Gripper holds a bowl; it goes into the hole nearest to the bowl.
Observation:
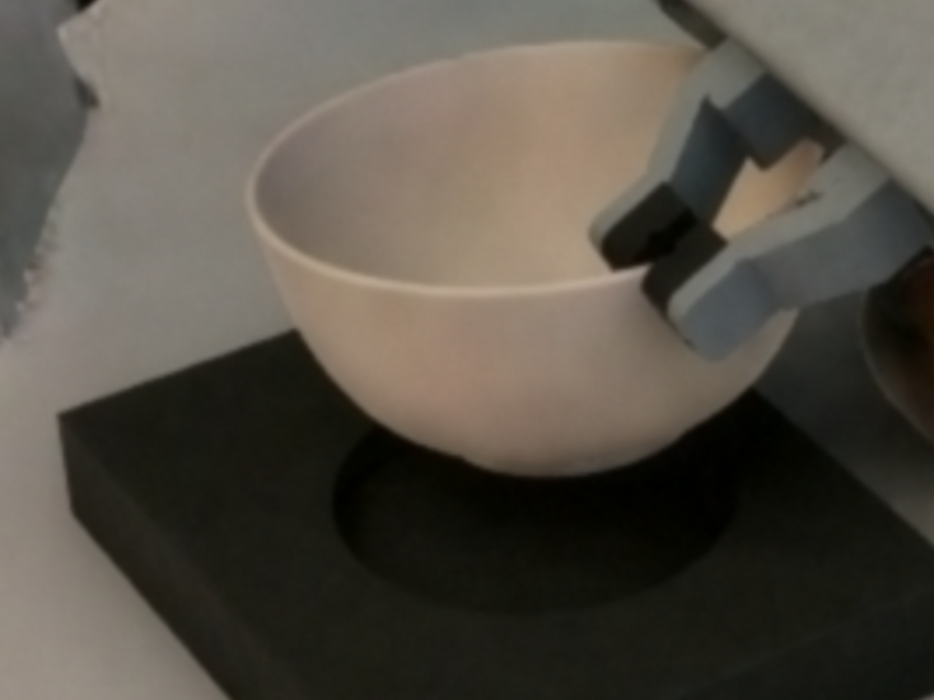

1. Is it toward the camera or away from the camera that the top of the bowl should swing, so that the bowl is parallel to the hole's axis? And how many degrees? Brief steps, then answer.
If it were straight, the bowl would be seen about 55° from end-on
It's seen about 62° from end-on
Its top leans 62 - 55 = 7° away from the camera, so its leading end points toward the camera
Final answer: toward, 7°
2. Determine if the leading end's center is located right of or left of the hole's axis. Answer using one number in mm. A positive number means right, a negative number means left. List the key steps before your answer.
Leading end at (570, 413), hole at (536, 488)
Gap along the axis ≈ 10.6 mm
Pushed straight in, it lands at (572, 455)
Its miss has a component of 38.5 px right
Scale that way ≈ 4.84 px/mm
Offset = 38.5 / 4.84 = 8.0 mm
Final answer: 8.0
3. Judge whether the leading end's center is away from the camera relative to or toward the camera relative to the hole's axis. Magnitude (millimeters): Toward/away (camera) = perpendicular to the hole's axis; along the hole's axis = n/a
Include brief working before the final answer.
Leading end at (570, 413), hole at (536, 488)
Gap along the axis ≈ 10.6 mm
Pushed straight in, it lands at (572, 455)
Its miss has a component of 30.6 px away from the camera
Scale that way ≈ 2.84 px/mm
Offset = 30.6 / 2.84 = 10.8 mm
Final answer: away, 10.8 mm
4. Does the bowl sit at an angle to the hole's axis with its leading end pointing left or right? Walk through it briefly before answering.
Leading end at (570, 413)
50 mm back along its center line: (544, 194)
If it were straight, that would be at (558, 208)
The difference has a component of 12.7 px left
At about 5.0 px/mm, that's 12.7 / 5.0 = 2.5 mm
Its top leans asin(2.5 / 50) = 3° that way, so its leading end points right
Final answer: right
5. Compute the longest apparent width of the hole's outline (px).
408 px
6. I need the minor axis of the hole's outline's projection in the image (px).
240 px
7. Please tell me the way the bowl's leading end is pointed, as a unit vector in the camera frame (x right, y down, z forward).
[0.08, 0.88, 0.46]
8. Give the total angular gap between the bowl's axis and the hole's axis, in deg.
8°
